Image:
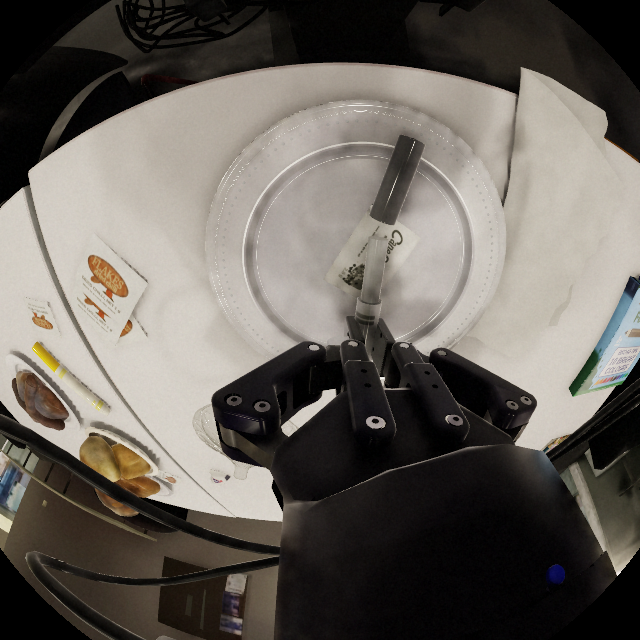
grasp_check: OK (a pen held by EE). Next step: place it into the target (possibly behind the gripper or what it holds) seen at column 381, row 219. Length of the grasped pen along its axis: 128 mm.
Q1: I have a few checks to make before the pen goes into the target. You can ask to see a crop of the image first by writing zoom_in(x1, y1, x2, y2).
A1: zoom_in(310, 180, 440, 310)
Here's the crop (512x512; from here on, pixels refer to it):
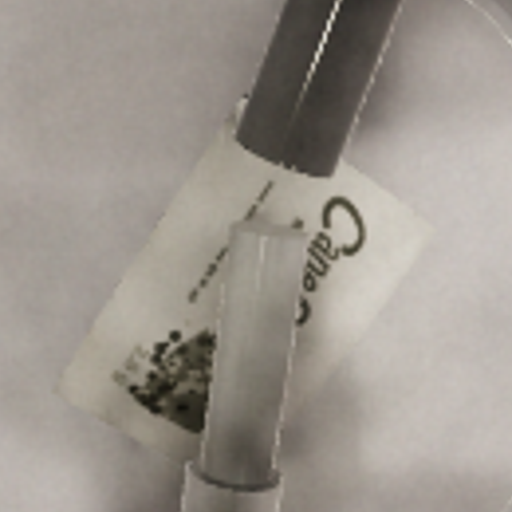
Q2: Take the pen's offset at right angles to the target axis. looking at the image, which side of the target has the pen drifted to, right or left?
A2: right
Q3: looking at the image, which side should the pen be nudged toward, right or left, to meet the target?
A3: left
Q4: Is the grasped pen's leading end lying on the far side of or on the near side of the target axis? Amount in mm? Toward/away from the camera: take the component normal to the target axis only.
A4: Unclear from this view: somewhere between 8.0 mm to the near side and 4.0 mm to the far side. A closer look or another angle would help.
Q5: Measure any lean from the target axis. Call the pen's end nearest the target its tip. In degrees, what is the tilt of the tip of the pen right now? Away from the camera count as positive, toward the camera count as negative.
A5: +5°
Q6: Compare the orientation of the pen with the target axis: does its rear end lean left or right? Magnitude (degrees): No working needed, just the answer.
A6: right, 14°
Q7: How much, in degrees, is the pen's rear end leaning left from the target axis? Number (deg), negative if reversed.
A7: -14
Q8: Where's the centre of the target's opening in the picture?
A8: x=283, y=155
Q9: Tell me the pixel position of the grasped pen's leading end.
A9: x=269, y=229
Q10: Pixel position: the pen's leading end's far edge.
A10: x=272, y=223
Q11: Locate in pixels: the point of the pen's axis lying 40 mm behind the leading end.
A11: x=231, y=495
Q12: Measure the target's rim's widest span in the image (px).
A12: 104 px
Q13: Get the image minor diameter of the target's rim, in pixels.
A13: 20 px
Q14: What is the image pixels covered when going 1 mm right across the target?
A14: 7.5
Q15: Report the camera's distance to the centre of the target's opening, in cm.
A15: 14.6 cm
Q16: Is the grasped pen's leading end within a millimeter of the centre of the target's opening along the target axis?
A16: no
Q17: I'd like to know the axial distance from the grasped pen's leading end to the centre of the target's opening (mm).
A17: 10.0 mm
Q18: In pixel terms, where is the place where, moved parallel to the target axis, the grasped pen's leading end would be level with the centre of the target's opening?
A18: x=296, y=163
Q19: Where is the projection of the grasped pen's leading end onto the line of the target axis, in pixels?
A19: x=257, y=221
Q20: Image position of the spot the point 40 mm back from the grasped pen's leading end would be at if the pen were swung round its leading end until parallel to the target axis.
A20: x=171, y=466
